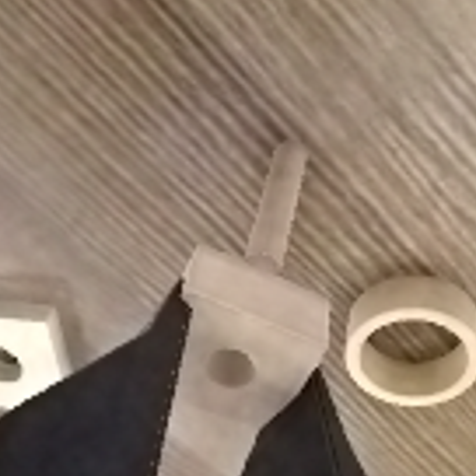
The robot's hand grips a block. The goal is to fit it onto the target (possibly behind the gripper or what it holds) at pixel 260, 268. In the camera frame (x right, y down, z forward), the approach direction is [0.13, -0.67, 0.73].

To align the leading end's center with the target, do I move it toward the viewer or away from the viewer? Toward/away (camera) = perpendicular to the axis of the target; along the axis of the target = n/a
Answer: Toward
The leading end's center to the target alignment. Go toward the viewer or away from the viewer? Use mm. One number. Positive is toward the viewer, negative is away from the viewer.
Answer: 2.9
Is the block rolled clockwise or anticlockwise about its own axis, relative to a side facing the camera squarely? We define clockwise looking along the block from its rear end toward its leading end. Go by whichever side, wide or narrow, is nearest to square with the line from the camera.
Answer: Clockwise
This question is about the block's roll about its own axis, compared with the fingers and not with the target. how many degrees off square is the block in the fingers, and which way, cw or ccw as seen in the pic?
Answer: 12° ccw
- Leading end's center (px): x=240, y=319
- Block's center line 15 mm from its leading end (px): x=231, y=366
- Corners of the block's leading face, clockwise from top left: x=198, y=241, x=334, y=298, x=276, y=387, x=152, y=338
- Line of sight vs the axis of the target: 39°
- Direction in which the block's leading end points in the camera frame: [0.08, -0.64, 0.76]
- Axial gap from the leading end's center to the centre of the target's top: 14.7 mm
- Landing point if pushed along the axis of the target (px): x=251, y=276
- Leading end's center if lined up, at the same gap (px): x=250, y=311
